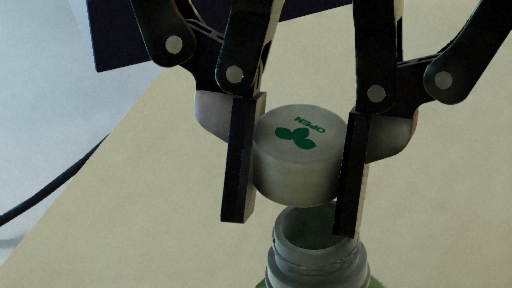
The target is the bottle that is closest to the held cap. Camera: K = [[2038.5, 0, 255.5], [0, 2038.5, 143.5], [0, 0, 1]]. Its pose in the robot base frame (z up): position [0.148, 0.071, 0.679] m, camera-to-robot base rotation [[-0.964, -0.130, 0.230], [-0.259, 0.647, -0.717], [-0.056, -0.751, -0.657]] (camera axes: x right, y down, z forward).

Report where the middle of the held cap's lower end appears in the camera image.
(299,177)
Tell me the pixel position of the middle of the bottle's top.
(315,225)
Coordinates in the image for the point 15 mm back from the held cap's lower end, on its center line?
(301,138)
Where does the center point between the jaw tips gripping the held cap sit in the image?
(292,224)
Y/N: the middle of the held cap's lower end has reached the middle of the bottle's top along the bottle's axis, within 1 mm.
No
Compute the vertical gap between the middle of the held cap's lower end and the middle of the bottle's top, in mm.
16 mm
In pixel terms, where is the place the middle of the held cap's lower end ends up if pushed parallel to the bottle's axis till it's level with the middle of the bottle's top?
(302,215)
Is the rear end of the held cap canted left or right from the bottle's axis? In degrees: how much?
Right, 4 degrees
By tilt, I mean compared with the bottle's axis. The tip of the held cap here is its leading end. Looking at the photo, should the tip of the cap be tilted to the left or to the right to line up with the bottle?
To the right.
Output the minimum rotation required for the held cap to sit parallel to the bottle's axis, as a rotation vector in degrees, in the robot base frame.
[-3, 4, 0]
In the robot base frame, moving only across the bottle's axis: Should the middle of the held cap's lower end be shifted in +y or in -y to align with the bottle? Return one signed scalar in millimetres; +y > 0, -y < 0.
+3
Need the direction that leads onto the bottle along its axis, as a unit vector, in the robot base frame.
[0.00, 0.00, -1.00]
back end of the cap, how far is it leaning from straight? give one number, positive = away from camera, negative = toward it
+2°
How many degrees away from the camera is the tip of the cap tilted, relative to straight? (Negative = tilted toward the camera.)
-2°
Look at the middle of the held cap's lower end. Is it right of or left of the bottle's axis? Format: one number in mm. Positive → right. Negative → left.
-4
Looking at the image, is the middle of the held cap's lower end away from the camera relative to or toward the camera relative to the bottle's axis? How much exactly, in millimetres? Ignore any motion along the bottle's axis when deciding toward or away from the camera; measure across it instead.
Away, 5 mm
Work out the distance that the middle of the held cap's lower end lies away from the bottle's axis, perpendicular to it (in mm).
6 mm
